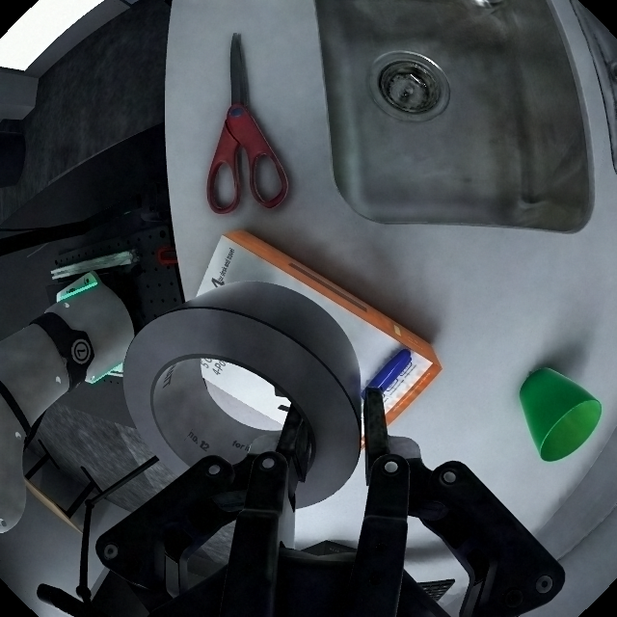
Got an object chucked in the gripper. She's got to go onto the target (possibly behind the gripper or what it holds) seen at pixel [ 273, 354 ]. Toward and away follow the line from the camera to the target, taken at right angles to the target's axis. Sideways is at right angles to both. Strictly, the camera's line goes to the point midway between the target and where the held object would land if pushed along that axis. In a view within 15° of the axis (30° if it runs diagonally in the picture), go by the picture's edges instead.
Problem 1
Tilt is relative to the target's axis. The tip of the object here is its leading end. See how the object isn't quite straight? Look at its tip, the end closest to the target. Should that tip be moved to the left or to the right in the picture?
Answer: Left
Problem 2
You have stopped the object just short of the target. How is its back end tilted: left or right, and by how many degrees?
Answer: Left, 2°
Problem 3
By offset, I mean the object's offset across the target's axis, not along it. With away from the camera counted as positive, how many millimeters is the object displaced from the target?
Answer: -16.0 mm
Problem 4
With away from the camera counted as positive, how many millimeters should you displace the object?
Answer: 16.0 mm
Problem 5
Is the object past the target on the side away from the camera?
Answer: No
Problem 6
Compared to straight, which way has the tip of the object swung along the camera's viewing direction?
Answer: Away from the camera
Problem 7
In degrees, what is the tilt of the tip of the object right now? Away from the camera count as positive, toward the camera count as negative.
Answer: +3°
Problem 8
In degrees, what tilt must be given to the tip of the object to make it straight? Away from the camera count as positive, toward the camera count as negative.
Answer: -3°
